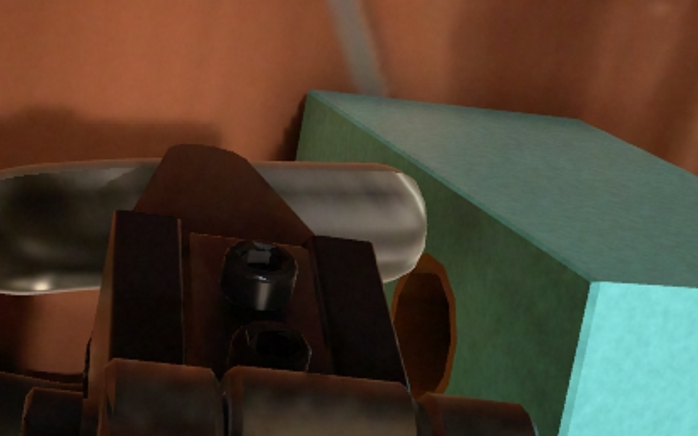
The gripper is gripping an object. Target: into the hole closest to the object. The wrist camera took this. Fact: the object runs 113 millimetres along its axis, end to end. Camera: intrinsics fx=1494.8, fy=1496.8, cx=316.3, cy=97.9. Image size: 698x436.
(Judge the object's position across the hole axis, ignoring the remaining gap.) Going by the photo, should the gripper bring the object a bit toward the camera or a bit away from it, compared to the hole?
A bit away from the camera, 10.8 mm.
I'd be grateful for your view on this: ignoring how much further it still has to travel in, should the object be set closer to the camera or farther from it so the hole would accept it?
farther
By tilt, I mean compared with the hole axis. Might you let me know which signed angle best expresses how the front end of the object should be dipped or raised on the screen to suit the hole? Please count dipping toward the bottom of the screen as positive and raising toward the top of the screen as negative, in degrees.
+4°
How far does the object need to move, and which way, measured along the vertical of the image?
11.8 mm toward the bottom
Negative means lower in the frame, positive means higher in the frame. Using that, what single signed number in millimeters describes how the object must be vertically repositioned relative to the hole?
-11.8 mm
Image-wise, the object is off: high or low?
High
